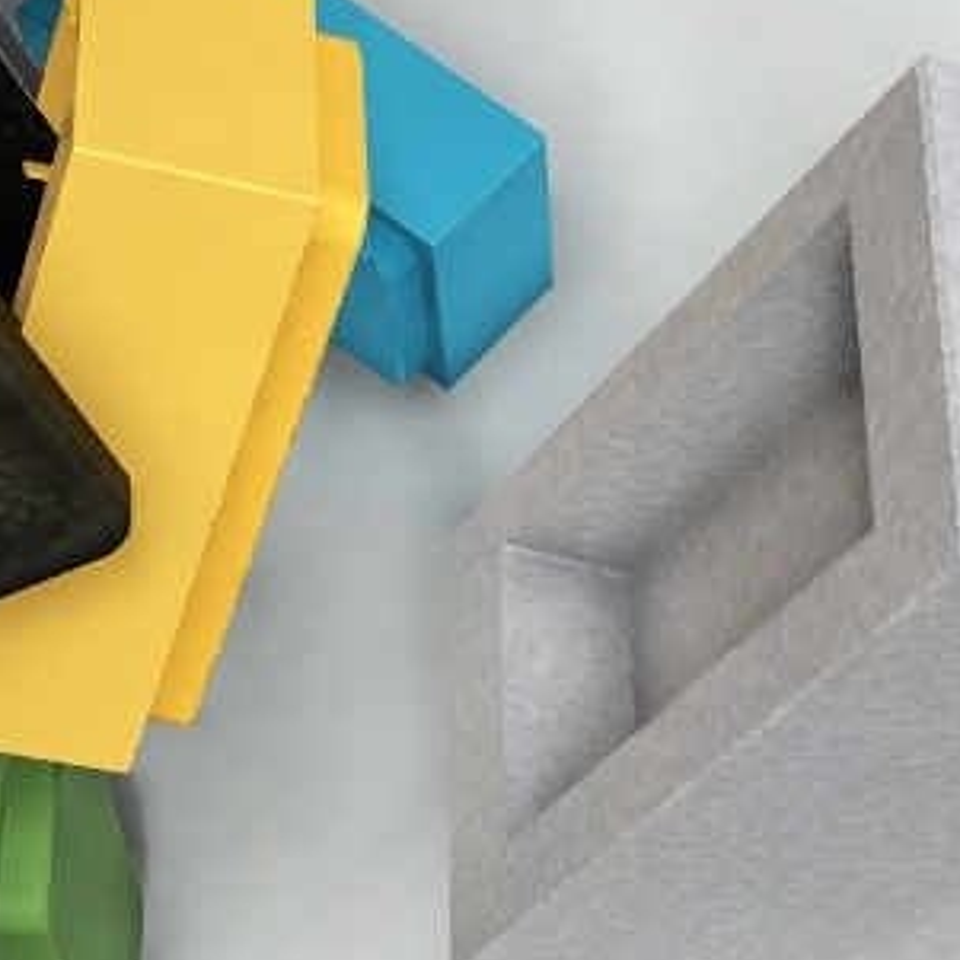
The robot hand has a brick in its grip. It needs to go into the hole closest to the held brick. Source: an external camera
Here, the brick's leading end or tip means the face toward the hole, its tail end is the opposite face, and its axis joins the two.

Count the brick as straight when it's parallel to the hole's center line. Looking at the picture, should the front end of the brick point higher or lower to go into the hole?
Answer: lower
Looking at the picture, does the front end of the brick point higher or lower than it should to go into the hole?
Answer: higher
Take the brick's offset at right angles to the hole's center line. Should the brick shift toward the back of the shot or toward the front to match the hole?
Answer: Toward the front
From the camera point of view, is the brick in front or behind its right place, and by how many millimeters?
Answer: Behind, 2 mm
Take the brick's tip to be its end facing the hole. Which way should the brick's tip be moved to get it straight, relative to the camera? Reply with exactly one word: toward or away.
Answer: away
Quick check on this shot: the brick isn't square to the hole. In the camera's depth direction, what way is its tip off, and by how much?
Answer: Toward the camera, 10.0°
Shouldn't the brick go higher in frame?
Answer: No
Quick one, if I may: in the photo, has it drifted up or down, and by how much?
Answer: Up, 4 mm
